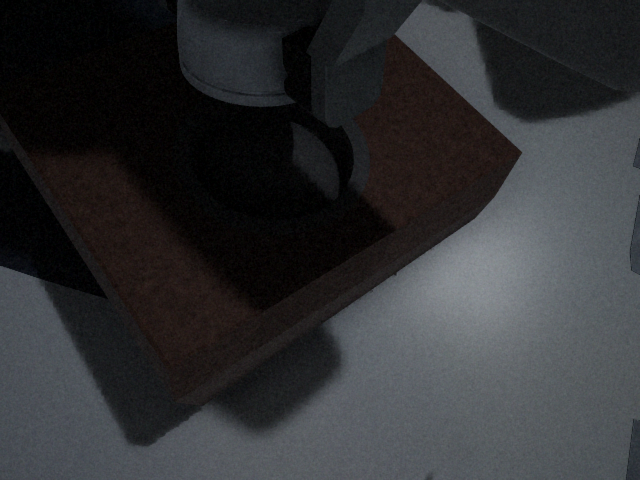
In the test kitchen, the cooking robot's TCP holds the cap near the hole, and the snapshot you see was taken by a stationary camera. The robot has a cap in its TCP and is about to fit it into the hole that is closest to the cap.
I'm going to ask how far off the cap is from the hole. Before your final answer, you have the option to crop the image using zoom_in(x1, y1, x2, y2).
zoom_in(100, 0, 440, 340)
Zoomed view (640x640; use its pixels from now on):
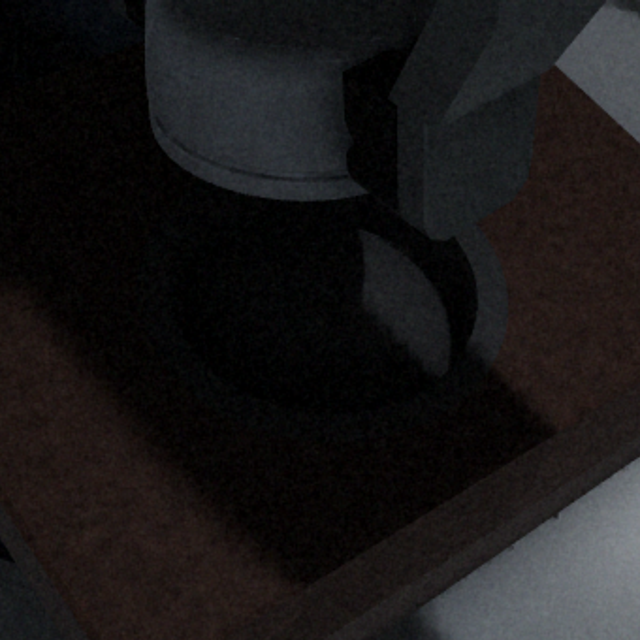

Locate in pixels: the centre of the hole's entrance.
(326,285)

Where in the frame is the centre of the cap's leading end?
(300,118)

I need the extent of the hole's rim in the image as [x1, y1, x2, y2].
[169, 173, 477, 412]

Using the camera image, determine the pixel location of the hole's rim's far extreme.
(333,174)

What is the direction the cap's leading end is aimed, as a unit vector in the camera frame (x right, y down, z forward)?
[-0.07, 0.69, 0.72]

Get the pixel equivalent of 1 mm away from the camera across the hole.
5.2

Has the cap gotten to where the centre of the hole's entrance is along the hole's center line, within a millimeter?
No

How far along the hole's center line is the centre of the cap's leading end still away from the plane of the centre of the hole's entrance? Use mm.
21.8 mm

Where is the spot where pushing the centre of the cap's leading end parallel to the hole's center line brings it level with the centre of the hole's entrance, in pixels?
(293,227)

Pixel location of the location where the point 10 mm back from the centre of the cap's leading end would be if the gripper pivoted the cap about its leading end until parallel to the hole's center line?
(303,59)

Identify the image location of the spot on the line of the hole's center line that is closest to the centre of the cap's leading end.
(336,179)

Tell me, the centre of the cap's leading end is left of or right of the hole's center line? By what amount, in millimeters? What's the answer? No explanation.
5.6 mm left

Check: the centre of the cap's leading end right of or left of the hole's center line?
Left

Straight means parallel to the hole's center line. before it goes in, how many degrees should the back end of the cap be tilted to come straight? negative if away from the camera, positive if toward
+11°

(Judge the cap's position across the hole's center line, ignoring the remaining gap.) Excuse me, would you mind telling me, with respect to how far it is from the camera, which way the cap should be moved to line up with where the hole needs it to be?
Nearer the camera

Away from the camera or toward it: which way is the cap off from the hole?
away

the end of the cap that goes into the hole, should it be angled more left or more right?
left

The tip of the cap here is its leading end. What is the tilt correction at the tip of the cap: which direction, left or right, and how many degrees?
Left, 3°
